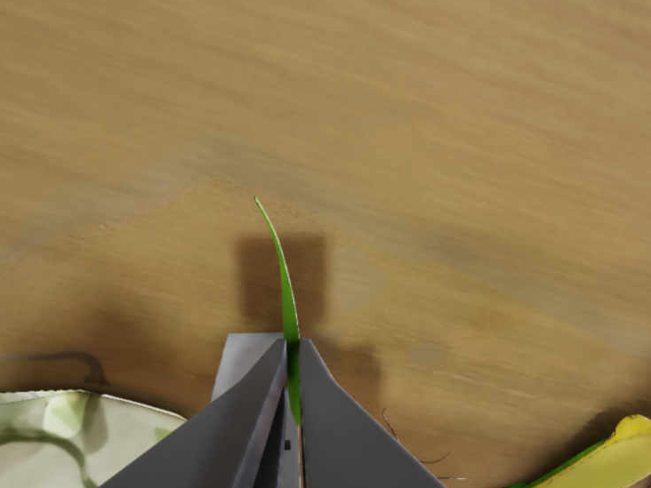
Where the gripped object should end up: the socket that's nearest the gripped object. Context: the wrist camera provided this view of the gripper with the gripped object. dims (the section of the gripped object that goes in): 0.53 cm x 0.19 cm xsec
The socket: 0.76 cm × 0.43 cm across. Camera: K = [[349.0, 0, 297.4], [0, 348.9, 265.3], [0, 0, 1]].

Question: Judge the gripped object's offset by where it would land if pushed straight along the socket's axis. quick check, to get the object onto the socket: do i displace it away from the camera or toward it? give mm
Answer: away from the camera, 1 mm

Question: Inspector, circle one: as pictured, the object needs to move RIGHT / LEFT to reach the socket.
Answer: Left

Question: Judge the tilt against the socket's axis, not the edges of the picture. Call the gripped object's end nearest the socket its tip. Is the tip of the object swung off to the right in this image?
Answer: Yes.

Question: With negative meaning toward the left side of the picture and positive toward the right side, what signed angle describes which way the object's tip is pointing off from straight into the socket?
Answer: +5°

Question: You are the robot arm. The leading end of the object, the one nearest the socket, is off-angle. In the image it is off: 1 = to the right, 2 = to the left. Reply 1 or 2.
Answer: 1
